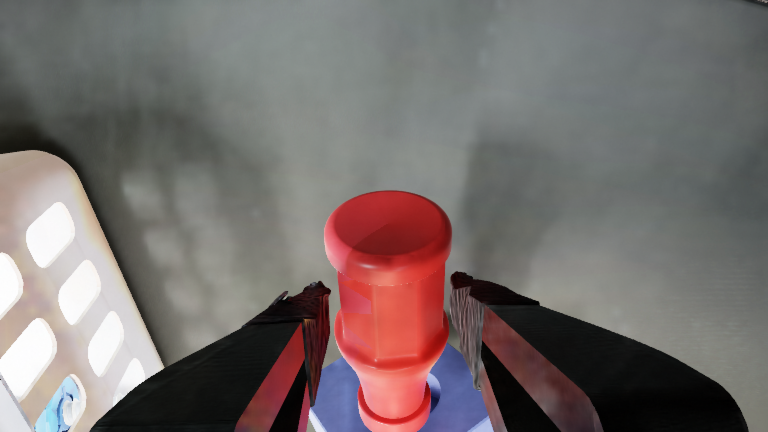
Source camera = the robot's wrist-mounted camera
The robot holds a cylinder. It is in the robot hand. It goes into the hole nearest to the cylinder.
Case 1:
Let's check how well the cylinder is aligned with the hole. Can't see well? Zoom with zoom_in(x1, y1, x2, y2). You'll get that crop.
zoom_in(260, 152, 540, 432)
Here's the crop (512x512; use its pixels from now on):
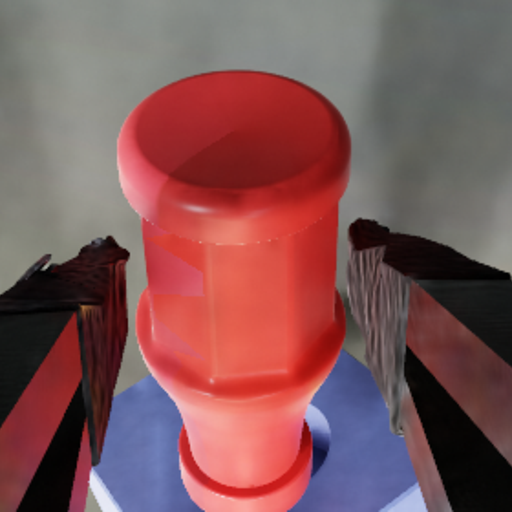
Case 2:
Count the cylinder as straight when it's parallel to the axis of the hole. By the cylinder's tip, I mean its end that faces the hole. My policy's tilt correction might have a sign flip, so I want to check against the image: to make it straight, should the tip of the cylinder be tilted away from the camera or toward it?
The tip should be tilted toward the camera.
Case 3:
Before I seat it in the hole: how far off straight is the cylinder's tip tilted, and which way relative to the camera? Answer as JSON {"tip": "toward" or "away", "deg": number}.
{"tip": "away", "deg": 13}
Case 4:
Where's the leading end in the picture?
[246, 468]
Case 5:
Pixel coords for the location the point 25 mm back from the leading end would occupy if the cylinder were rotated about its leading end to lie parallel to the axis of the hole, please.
[204, 361]
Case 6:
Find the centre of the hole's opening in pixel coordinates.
[262, 448]
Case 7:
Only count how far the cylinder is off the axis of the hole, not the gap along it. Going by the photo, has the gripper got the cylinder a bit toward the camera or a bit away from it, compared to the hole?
A bit toward the camera, 18.3 mm.
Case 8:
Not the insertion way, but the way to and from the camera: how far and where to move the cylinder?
18.3 mm farther from the camera
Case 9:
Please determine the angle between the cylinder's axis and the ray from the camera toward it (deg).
35
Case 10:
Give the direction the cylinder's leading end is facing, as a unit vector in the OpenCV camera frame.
[0.03, 0.81, 0.59]
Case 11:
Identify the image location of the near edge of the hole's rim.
[282, 497]
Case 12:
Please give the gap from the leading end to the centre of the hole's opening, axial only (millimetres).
14.1
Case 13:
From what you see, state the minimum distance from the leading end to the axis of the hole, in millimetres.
18.8
